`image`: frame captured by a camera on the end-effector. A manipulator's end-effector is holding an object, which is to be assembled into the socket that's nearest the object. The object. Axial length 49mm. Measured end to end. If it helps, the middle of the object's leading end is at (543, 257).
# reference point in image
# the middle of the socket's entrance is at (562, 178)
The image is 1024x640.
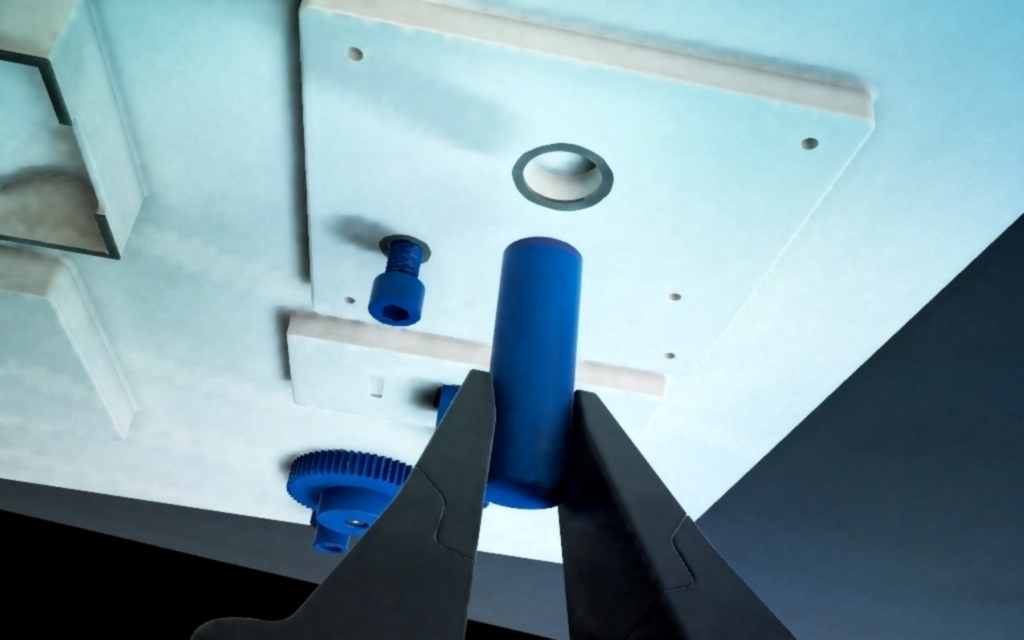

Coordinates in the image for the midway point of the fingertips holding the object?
(536, 393)
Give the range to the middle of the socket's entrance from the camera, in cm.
20.1 cm
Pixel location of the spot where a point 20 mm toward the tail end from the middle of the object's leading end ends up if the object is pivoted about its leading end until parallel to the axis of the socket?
(534, 344)
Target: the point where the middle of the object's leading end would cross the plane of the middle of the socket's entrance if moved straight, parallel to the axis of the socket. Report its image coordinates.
(552, 167)
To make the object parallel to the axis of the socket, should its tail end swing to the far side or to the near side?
near side
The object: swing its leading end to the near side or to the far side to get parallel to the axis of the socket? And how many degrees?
3° to the far side
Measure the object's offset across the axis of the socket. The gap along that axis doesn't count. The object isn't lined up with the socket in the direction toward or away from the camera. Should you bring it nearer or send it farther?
Farther
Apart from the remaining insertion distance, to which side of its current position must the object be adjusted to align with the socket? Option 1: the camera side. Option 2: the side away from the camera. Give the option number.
2
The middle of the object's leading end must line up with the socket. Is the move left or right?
right
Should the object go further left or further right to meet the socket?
right
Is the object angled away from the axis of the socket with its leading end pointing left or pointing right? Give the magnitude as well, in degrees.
0°
